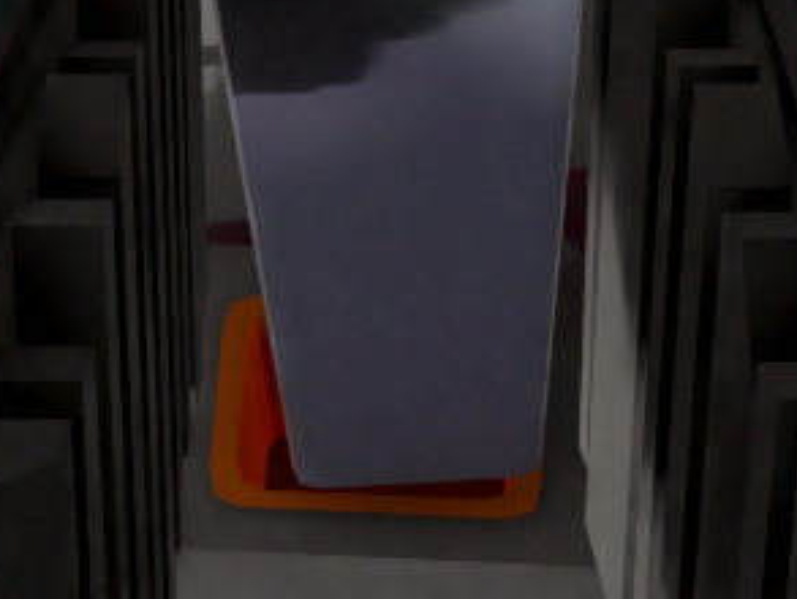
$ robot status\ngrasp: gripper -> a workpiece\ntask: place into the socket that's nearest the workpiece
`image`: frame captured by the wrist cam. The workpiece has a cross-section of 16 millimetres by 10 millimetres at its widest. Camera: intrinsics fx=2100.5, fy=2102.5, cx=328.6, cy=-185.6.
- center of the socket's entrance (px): (378, 403)
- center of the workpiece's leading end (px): (413, 412)
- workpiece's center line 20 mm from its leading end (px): (408, 281)
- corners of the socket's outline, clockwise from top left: (249, 311), (516, 321), (515, 500), (234, 488)
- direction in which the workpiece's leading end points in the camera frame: [0.05, 0.60, 0.80]
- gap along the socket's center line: 3.1 mm
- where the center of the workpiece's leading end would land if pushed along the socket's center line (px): (414, 429)
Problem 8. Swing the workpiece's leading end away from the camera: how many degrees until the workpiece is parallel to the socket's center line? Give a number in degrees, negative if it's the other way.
0
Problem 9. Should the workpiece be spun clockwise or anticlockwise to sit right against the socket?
clockwise
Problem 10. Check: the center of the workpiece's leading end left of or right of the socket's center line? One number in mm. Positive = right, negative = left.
2.3
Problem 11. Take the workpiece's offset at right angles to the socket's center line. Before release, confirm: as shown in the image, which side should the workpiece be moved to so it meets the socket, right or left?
Left
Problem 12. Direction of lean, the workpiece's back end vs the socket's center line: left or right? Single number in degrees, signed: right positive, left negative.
-1
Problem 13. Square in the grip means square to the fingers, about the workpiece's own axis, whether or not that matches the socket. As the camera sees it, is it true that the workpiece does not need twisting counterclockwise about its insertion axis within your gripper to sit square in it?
Yes
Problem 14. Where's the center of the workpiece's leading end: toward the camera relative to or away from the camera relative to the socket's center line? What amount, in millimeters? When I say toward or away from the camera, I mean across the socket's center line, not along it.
toward, 1.9 mm
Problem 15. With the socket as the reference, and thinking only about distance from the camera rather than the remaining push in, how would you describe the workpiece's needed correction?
Further from the camera
